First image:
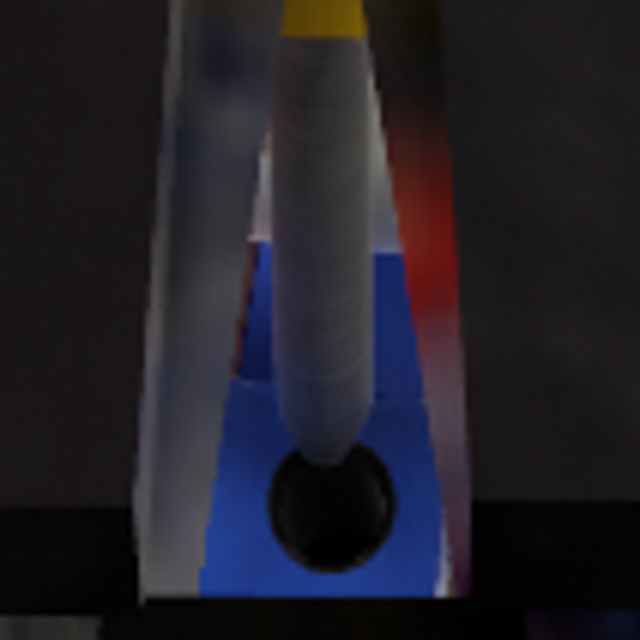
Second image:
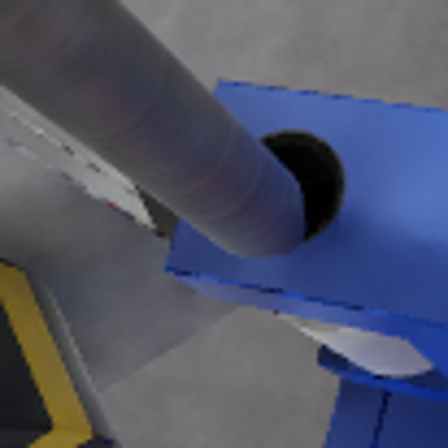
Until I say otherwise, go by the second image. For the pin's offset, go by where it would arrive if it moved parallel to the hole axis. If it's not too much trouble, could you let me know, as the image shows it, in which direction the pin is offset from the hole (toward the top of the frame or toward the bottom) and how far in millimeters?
Toward the bottom of the frame, 3.7 mm
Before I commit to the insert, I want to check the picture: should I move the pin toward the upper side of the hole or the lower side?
Move it toward the upper side in the picture.
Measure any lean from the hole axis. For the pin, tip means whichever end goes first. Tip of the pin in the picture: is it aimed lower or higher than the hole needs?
lower
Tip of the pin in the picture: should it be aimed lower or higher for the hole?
higher
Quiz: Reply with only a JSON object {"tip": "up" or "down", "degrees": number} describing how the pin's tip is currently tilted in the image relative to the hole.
{"tip": "down", "degrees": 2.5}
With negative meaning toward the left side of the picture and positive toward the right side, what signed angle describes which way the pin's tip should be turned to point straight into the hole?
-3.0°
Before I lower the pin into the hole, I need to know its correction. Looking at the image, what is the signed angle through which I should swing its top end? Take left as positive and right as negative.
-3.0°
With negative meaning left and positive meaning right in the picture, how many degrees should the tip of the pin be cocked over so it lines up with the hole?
-3.0°
